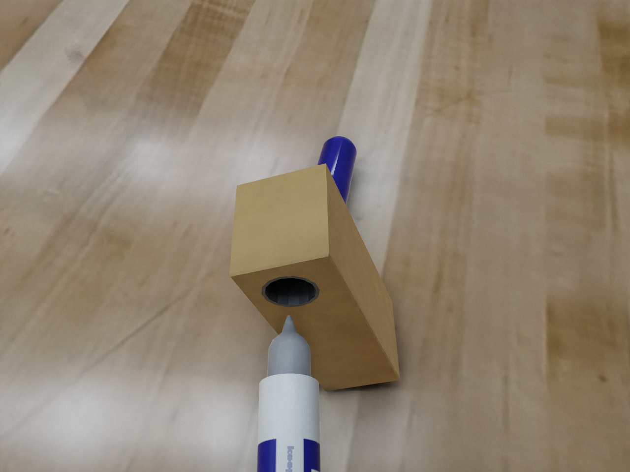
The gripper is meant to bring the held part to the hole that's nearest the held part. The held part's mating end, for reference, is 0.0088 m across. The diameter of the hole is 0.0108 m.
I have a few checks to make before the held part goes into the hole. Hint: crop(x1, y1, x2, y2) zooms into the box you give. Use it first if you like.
crop(150, 230, 380, 460)
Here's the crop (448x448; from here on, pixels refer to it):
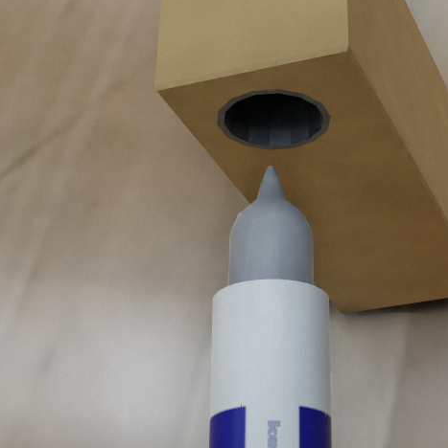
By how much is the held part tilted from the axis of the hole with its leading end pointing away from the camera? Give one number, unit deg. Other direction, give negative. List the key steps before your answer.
Leading end at (270, 167)
20 mm back along its center line: (270, 349)
If it were straight, that would be at (268, 345)
The difference has a component of 5.2 px away from the camera
At about 3.89 px/mm, that's 5.2 / 3.89 = 1.3 mm
Its tail end leans asin(1.3 / 20) = 4° that way, so its leading end points towards the camera
Final answer: -4
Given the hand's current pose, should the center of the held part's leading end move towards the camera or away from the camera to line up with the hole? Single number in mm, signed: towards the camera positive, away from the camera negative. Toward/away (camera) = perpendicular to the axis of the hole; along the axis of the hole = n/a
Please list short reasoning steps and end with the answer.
Leading end at (270, 167), hole at (273, 120)
Gap along the axis ≈ 3.8 mm
Pushed straight in, it lands at (271, 136)
Its miss has a component of 16.3 px away from the camera
Scale that way ≈ 4.84 px/mm
Offset = 16.3 / 4.84 = 3.4 mm
Final answer: 3.4
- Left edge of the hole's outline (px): (223, 120)
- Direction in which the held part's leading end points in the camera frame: [-0.02, -0.84, 0.55]
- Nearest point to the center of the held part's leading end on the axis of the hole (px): (273, 151)
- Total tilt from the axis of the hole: 4°
